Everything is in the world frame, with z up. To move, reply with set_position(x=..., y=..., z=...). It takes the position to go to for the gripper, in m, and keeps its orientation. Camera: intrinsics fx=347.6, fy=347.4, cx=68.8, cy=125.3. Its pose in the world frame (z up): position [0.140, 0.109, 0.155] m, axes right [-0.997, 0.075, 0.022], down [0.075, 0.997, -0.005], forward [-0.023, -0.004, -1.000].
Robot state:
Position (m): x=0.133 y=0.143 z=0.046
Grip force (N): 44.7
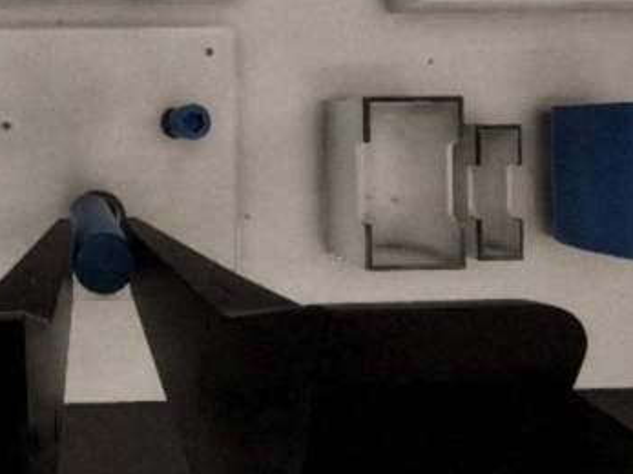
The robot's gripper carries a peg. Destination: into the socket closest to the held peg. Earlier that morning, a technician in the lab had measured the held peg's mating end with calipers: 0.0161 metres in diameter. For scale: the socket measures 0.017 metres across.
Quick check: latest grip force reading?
44.7 N

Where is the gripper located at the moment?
x=0.133 y=0.143 z=0.046

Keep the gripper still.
set_position(x=0.133, y=0.143, z=0.046)

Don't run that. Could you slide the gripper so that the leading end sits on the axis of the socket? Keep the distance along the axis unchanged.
set_position(x=0.129, y=0.145, z=0.046)
